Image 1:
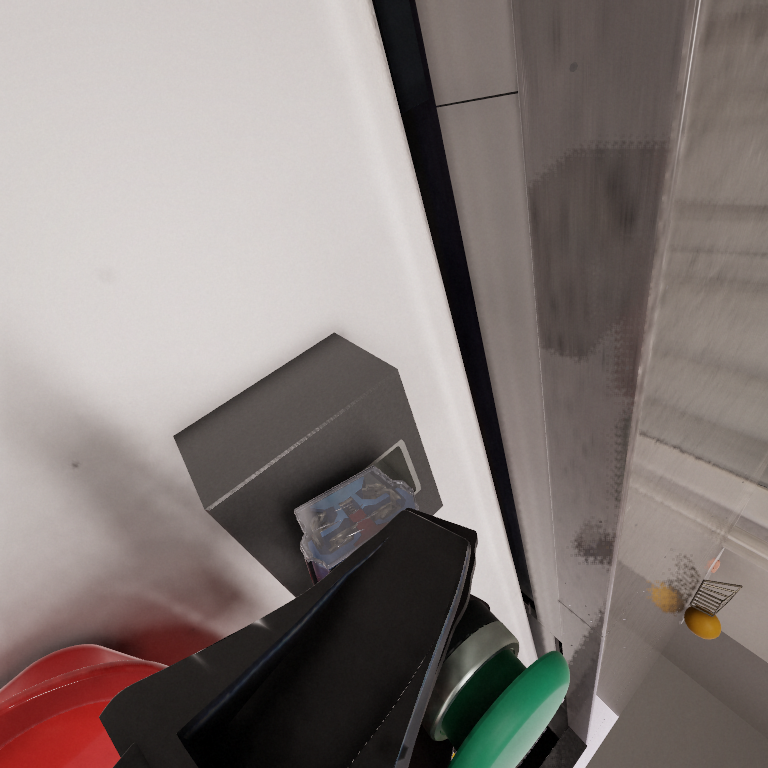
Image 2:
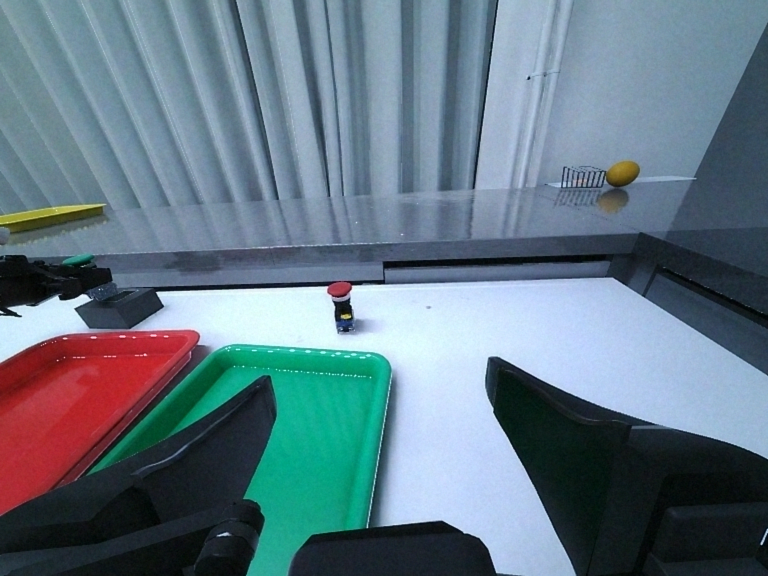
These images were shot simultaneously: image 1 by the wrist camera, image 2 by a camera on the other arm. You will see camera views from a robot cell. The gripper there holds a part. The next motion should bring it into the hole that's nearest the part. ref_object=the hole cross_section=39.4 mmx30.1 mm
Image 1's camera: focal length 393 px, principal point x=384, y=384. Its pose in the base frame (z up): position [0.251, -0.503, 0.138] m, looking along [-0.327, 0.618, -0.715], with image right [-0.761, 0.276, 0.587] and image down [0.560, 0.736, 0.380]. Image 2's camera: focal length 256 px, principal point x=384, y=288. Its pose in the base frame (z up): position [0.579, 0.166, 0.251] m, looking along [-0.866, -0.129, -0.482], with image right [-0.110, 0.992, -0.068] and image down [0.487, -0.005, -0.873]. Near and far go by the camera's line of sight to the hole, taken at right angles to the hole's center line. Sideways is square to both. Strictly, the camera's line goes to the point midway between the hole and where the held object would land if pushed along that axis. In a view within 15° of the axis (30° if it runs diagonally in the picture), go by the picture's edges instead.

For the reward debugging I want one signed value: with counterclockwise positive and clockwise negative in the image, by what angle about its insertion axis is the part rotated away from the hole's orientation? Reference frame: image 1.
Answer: -13°
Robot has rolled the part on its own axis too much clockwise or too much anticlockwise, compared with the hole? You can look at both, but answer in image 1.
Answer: clockwise
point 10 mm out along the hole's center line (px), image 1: x=386, y=516
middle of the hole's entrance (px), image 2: x=120, y=295
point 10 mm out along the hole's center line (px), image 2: x=117, y=291
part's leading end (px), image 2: x=105, y=296
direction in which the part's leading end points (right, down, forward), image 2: [0.06, 0.86, 0.50]
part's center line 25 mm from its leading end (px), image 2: x=96, y=283
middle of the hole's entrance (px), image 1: x=370, y=500
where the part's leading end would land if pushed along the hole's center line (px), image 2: x=107, y=299
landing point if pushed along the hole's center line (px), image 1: x=332, y=502
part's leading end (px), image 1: x=341, y=514
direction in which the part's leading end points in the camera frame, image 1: [-0.57, -0.39, 0.72]
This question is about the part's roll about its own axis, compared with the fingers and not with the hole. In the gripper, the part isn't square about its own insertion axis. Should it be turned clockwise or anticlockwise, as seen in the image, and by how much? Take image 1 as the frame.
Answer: anticlockwise, 9°
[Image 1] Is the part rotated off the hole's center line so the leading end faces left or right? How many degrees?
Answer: 1° right
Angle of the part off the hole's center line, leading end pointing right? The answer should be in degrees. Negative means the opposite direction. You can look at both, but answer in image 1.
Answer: 1
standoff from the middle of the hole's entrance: 7 mm
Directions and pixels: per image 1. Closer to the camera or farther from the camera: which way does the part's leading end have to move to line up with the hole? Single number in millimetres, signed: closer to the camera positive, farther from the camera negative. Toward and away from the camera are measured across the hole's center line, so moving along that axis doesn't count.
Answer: -15
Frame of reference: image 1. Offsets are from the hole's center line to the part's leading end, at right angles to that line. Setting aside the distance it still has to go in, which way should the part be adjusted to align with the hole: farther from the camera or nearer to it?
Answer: Farther
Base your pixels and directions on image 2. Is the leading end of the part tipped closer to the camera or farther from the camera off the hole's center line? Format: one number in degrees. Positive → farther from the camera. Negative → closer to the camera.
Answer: 1
